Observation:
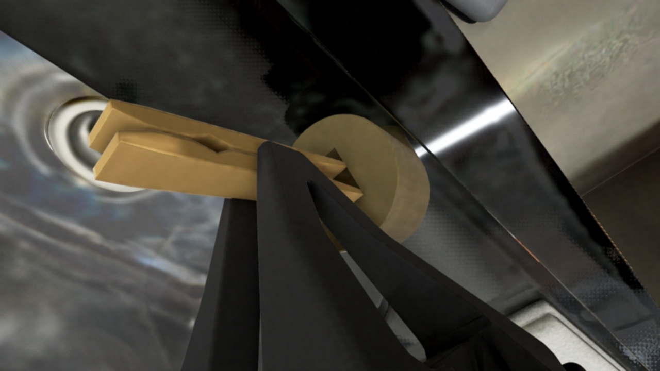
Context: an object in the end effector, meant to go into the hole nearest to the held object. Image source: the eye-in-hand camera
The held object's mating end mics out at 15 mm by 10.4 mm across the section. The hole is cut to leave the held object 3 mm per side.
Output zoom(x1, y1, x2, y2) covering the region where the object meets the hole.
zoom(280, 120, 410, 250)
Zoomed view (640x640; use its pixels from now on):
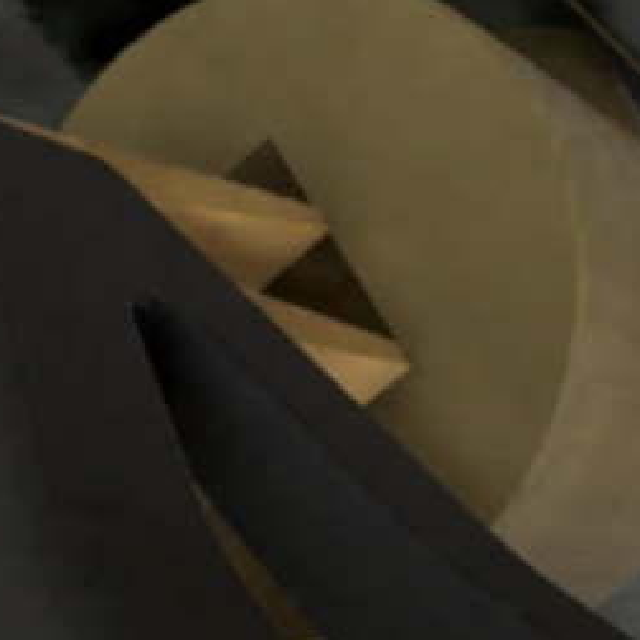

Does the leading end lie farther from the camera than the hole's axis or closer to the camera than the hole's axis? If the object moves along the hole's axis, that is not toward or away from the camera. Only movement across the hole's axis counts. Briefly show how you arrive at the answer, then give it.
Leading end at [312, 326], hole at [255, 302]
Gap along the axis ≈ 1.3 mm
Pushed straight in, it lands at [320, 328]
Its miss has a component of 69.6 px closer to the camera
Scale that way ≈ 11.0 px/mm
Offset = 69.6 / 11.0 = 6.3 mm
So: Closer

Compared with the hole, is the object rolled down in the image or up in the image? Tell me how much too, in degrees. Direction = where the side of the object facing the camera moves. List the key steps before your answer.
Across its leading end, its midline runs from [263, 366] to [362, 285]
Matched to the hole, that would run from [264, 367] to [361, 283]
So it's rolled about 2° down in the image
So: Down, 2°
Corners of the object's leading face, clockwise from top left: [221, 288], [316, 206], [411, 367], [308, 448]
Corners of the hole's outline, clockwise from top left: [127, 263], [269, 135], [400, 346], [241, 473]
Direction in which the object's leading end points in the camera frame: [0.57, 0.11, 0.81]
